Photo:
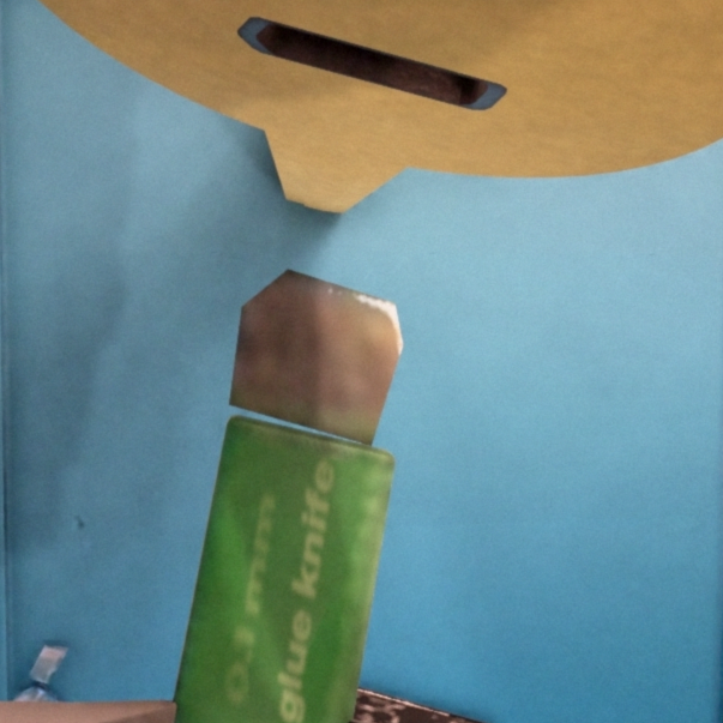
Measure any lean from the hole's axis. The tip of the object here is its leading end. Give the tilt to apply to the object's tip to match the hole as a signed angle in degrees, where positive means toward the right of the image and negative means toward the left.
+1.7°
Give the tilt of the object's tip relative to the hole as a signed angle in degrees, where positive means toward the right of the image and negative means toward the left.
-1.7°
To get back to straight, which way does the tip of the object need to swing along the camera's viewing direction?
Toward the camera
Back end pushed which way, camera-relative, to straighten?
Away from the camera.
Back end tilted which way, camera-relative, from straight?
Toward the camera.
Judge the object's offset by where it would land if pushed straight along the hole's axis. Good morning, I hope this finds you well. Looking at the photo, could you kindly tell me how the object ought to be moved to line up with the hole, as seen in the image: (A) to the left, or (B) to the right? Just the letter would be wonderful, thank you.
A
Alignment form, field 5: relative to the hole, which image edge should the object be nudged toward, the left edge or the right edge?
Left edge
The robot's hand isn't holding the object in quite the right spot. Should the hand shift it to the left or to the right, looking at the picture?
It should shift it to the left.
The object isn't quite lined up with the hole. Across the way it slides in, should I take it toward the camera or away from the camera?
toward
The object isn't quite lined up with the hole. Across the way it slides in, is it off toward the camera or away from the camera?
away
